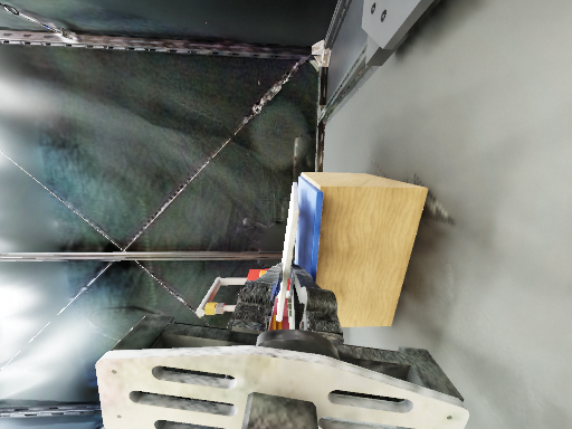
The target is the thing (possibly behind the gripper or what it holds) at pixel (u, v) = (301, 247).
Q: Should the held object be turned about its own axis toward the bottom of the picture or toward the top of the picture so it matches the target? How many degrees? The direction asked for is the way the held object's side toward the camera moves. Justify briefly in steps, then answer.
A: Across its leading end, its midline runs from (283, 288) to (298, 193)
Matched to the target, that would run from (283, 292) to (298, 192)
So it's rolled about 7° toward the bottom of the picture
So: 7 degrees up
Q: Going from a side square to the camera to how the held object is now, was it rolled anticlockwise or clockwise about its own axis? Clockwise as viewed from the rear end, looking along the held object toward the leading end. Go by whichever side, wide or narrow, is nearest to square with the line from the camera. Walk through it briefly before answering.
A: Across its leading end, its midline runs from (283, 288) to (298, 193)
Square to the camera, that would run from (283, 305) to (296, 193)
So it's rolled about 33° clockwise
So: clockwise
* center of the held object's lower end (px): (290, 246)
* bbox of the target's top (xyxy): [294, 175, 316, 346]
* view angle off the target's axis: 82 degrees
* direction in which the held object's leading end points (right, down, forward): [0.99, 0.13, 0.01]
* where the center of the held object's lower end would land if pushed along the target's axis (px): (302, 246)
